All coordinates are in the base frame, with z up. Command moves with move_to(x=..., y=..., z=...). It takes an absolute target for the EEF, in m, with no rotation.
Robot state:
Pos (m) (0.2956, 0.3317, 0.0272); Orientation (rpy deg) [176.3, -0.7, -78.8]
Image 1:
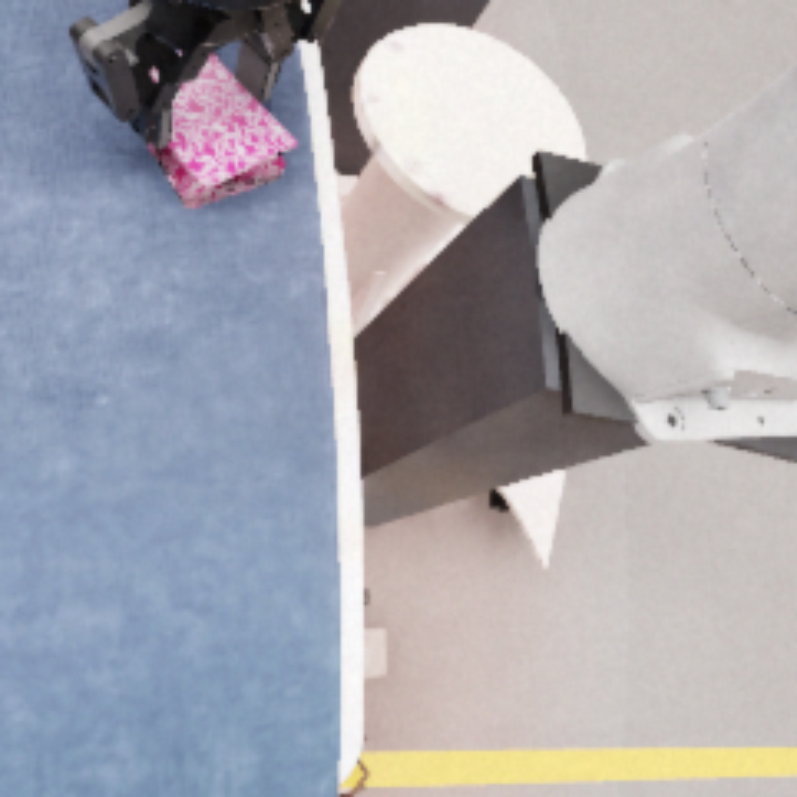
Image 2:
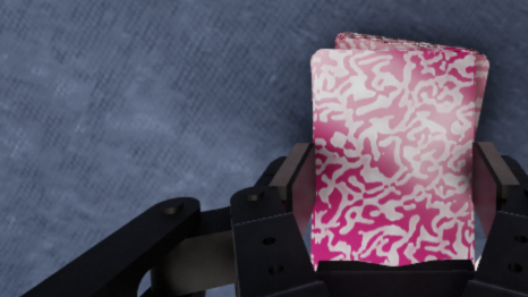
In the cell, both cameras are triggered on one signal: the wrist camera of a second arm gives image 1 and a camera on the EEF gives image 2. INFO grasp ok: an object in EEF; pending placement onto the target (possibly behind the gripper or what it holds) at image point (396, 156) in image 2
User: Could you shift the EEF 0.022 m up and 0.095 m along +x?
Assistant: move_to(x=0.3906, y=0.3317, z=0.0492)
